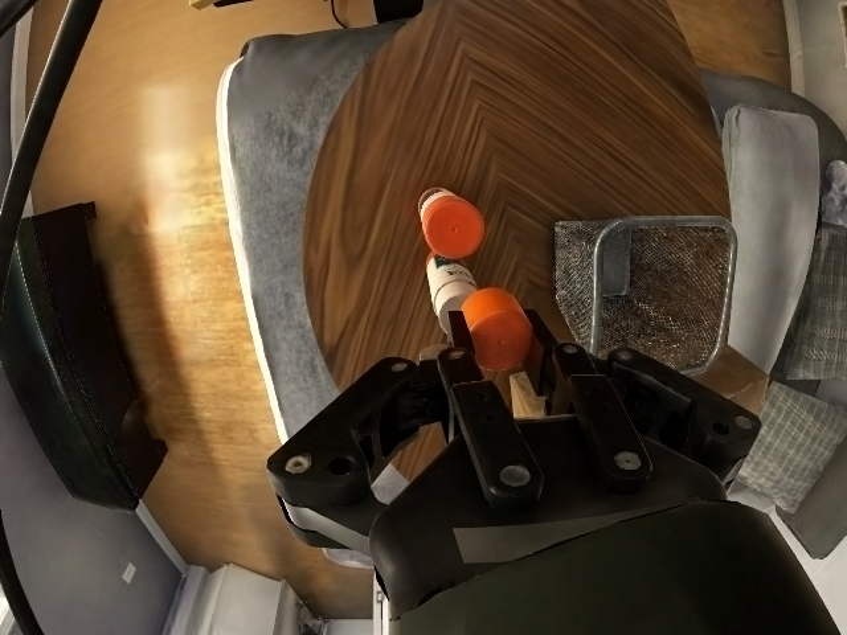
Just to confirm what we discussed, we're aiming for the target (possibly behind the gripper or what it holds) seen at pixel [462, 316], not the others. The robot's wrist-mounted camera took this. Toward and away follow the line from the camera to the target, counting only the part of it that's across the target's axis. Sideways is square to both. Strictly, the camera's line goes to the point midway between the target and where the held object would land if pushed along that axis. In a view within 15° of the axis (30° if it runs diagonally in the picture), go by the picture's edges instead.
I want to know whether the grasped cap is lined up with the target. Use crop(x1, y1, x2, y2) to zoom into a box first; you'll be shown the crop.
crop(400, 230, 540, 370)
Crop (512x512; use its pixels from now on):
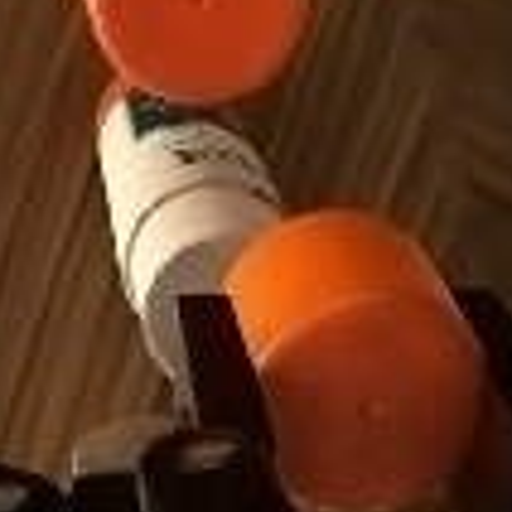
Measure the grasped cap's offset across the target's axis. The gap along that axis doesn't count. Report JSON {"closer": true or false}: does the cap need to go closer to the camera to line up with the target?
{"closer": false}
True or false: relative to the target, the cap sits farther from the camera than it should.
False
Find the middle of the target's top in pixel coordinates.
(229, 314)
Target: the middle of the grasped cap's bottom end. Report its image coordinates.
(329, 316)
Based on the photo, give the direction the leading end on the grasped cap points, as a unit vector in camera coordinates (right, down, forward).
[-0.02, -0.41, 0.91]
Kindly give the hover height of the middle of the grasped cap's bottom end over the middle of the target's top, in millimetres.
19.8
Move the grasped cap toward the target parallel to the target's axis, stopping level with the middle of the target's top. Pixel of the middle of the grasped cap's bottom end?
(300, 260)
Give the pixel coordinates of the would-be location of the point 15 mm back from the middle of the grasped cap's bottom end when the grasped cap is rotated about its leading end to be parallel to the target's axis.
(355, 367)
